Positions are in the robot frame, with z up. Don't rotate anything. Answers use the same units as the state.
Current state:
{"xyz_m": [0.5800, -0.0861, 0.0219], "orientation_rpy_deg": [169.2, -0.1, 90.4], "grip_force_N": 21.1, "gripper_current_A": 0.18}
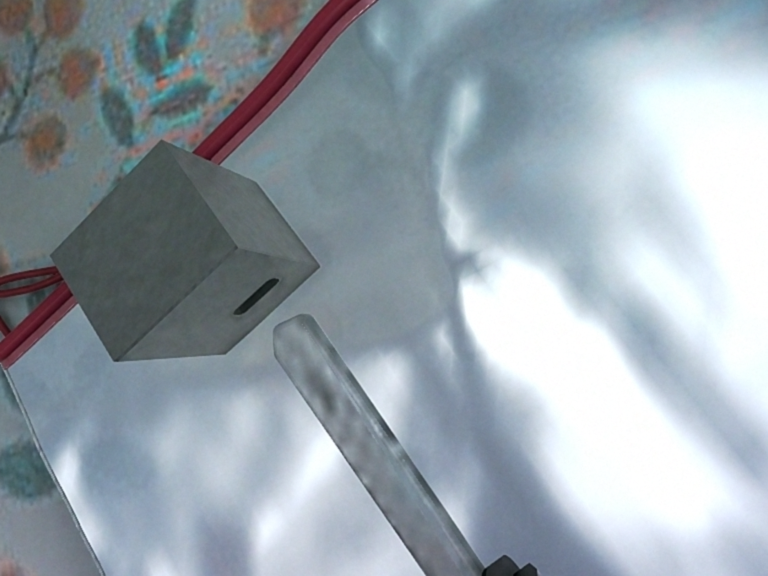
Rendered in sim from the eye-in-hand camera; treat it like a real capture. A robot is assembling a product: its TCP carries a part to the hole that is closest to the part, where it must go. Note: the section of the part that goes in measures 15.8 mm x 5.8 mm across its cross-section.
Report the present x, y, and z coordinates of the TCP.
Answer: [0.5800, -0.0861, 0.0219]
